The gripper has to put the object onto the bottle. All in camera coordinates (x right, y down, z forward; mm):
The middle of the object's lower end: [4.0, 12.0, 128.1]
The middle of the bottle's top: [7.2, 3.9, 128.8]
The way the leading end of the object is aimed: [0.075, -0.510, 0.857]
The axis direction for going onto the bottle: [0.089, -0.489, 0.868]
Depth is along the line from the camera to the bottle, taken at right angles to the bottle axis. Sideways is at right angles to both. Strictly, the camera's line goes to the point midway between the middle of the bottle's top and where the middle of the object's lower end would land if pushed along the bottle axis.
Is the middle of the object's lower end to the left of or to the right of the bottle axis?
Left
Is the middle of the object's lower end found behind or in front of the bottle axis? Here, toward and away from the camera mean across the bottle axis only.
Behind
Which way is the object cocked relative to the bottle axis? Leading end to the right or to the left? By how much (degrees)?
Left, 0.9 deg
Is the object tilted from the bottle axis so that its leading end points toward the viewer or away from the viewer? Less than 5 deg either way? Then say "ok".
ok
